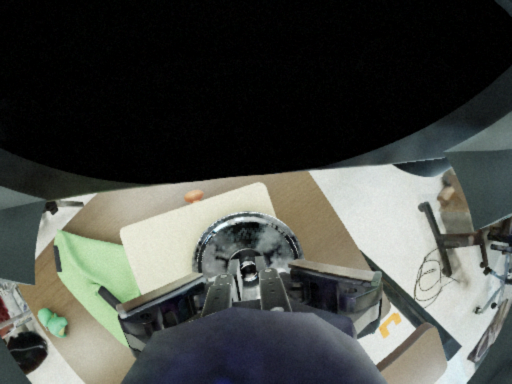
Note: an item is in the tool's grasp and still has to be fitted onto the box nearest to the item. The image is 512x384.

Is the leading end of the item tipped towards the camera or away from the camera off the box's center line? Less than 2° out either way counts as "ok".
ok
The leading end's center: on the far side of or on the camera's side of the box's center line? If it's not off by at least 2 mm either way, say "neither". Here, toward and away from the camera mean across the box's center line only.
Camera's side
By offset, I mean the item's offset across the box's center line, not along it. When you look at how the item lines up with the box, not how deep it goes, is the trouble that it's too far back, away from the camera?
No
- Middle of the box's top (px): (212, 285)
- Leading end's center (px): (248, 267)
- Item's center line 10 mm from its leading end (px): (248, 270)
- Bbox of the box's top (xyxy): [117, 179, 311, 361]
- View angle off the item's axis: 15°
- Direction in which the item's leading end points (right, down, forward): [-0.05, 0.07, 1.00]
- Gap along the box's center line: 7.5 mm
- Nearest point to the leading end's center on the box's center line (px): (211, 288)
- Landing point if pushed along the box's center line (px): (248, 265)
